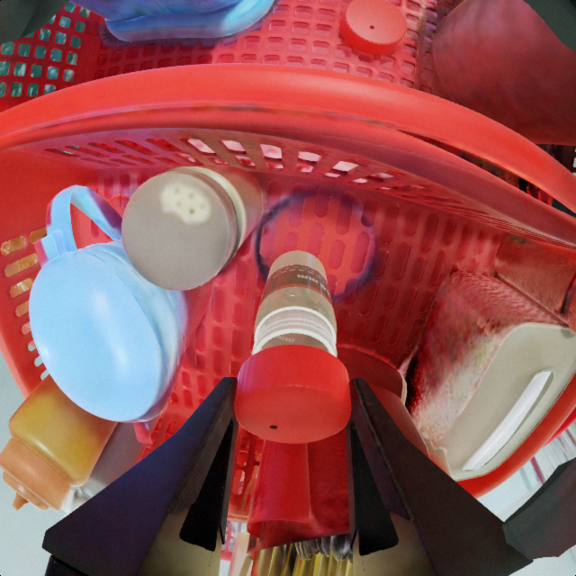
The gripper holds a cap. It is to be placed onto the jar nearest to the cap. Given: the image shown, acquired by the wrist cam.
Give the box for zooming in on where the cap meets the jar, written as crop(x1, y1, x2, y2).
crop(200, 290, 380, 470)
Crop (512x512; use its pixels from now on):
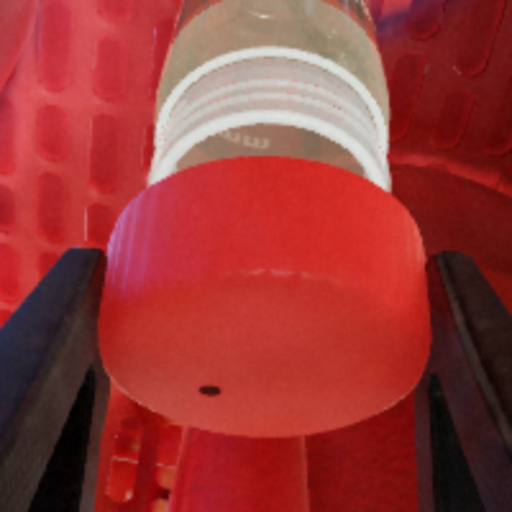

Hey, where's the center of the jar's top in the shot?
(268, 214)

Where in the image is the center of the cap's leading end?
(266, 265)

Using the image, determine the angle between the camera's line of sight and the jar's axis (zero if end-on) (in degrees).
40 deg

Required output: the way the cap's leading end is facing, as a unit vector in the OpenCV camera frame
[0.03, -0.54, 0.84]

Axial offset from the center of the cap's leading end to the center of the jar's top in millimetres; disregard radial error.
8.4 mm

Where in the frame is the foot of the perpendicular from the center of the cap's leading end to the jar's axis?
(267, 253)

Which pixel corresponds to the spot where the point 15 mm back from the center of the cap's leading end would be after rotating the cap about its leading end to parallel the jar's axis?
(262, 348)

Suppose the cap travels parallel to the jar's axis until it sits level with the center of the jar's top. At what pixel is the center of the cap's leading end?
(267, 226)

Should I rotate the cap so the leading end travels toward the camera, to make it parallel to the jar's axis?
No

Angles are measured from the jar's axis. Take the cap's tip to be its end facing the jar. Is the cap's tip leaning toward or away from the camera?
It's leaning toward the camera.

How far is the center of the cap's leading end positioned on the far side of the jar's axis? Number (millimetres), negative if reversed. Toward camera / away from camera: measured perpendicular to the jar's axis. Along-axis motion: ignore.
2.3

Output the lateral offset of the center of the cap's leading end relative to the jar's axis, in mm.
2.3 mm
